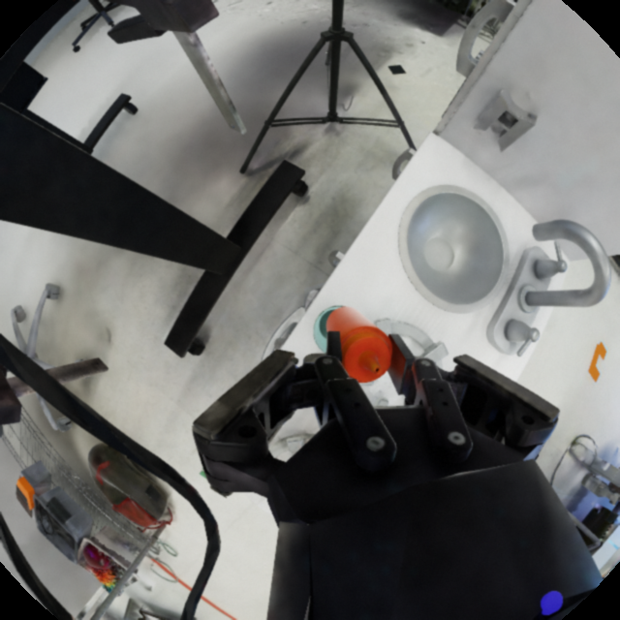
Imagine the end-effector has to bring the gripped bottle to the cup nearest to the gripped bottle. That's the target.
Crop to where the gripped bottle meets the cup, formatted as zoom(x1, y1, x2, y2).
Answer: zoom(280, 270, 410, 400)
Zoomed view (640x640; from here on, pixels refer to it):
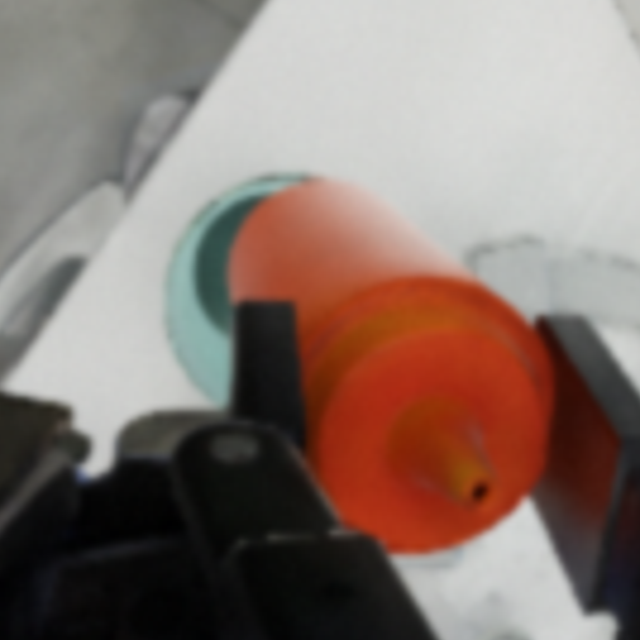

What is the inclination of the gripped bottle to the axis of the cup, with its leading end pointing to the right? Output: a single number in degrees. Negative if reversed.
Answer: -3

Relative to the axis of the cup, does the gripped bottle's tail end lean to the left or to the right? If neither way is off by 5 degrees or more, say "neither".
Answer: neither

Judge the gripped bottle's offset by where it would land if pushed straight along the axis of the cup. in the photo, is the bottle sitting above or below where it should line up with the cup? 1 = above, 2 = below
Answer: 1

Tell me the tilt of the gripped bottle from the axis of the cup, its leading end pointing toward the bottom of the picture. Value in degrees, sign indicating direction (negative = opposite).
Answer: -7
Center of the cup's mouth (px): [292, 302]
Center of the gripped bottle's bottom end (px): [322, 272]
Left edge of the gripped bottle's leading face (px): [227, 273]
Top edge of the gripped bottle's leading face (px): [324, 177]
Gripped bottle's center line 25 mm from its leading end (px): [344, 305]
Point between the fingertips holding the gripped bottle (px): [406, 376]
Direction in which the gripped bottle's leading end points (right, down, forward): [-0.02, -0.16, 0.99]
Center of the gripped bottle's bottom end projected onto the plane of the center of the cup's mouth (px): [320, 270]
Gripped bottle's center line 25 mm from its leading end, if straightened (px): [336, 286]
